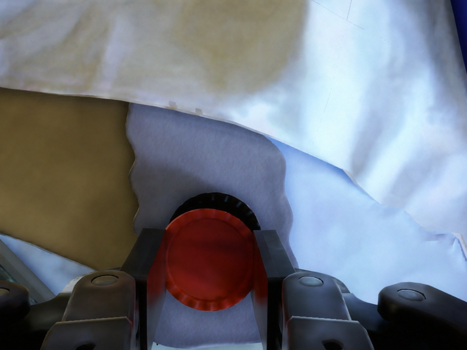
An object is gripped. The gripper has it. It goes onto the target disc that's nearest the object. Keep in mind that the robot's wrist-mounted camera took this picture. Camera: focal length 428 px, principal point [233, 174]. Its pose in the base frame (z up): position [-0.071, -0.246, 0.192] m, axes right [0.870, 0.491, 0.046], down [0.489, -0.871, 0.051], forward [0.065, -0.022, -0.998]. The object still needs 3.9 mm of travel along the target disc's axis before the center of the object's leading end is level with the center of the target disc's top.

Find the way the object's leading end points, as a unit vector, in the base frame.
[0.04, -0.08, -1.00]
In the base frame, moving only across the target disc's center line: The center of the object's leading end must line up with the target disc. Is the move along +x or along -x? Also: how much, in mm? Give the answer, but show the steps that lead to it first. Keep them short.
Move right ≈ 2.4 mm, along [0.87, 0.49, 0.00]
Move down in the image ≈ -4.8 mm, along [0.49, -0.87, 0.00]
x: 2.4 × 0.87 + -4.8 × 0.49 = -0.3 mm
Answer: 0.3 mm -x
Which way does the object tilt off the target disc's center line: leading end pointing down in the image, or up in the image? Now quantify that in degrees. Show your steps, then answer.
Leading end at [206, 257]
10 mm back along its center line: [206, 262]
If it were straight, that would be at [206, 265]
The difference has a component of 2.9 px up in the image
At about 3.35 px/mm, that's 2.9 / 3.35 = 0.9 mm
Its back end leans asin(0.9 / 10) = 5° that way, so its leading end points down in the image
Answer: 5 deg down
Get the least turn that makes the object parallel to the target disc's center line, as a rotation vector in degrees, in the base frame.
[4, 2, 0]
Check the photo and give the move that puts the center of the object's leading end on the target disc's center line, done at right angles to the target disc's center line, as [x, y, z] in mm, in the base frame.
[-0.3, 5.3, 0.0]
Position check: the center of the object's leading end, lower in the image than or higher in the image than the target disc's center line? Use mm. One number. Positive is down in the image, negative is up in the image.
+4.8
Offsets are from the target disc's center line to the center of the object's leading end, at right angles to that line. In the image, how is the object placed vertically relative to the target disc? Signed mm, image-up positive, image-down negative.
-4.8 mm
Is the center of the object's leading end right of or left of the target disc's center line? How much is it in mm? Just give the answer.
2.4 mm left
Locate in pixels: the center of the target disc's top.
[214, 239]
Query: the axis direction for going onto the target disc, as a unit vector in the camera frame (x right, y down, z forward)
[-0.05, -0.05, 1.00]
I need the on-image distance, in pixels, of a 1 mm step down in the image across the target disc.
3.0
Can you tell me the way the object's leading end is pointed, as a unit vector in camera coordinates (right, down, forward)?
[-0.05, 0.04, 1.00]
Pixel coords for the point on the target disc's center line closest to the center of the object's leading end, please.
[214, 242]
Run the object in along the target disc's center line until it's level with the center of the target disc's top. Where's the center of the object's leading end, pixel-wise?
[206, 254]
